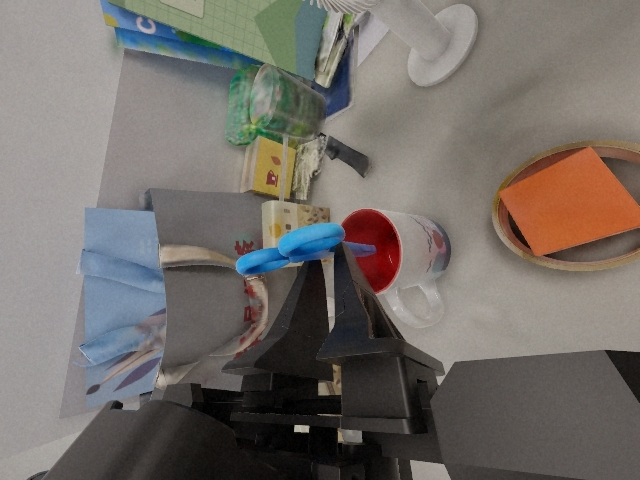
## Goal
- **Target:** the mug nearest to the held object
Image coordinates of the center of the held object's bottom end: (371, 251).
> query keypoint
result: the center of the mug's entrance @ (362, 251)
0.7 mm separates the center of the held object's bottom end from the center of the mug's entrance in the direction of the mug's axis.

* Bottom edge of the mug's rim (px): (365, 293)
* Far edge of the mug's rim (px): (335, 252)
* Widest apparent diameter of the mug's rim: 82 px
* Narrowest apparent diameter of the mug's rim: 63 px
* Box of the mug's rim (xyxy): [335, 211, 398, 293]
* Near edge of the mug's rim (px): (399, 250)
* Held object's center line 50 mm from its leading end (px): (344, 250)
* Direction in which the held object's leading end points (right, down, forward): [0.57, 0.05, 0.82]
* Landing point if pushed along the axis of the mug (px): (372, 251)
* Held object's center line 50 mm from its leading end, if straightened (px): (329, 252)
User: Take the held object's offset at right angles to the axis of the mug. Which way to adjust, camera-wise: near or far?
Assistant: Far.
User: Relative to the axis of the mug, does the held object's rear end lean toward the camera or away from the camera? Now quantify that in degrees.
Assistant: Toward, 16.8°
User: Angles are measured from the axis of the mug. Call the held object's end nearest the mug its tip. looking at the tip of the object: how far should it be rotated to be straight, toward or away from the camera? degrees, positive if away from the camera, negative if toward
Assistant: -16.8°
